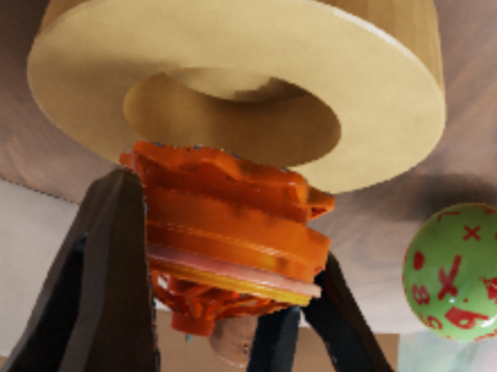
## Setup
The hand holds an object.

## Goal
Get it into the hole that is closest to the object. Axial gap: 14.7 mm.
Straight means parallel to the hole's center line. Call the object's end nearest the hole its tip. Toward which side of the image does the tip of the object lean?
Right

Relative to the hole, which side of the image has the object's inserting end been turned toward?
Right

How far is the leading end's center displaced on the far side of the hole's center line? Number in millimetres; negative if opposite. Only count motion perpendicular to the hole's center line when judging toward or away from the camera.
-3.8

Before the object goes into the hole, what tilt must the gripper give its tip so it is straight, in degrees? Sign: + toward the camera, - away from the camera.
-8°
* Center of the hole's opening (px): (231, 127)
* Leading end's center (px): (226, 178)
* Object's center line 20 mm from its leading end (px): (206, 264)
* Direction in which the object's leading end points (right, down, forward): [0.22, -0.94, 0.25]
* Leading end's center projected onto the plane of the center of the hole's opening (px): (234, 121)
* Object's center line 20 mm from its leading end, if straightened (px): (215, 264)
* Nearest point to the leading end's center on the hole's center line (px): (223, 183)
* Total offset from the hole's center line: 3.8 mm
